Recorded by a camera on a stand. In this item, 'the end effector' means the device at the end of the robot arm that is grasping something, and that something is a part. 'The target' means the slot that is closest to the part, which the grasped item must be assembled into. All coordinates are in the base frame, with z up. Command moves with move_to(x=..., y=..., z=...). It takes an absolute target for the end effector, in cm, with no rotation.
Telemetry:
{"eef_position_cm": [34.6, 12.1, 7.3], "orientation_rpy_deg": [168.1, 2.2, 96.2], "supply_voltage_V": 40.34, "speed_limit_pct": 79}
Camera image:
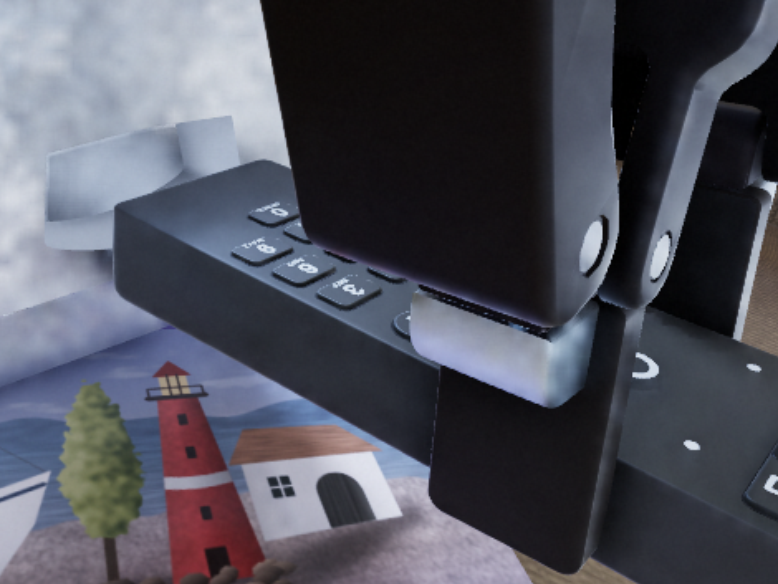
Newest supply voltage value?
40.34 V
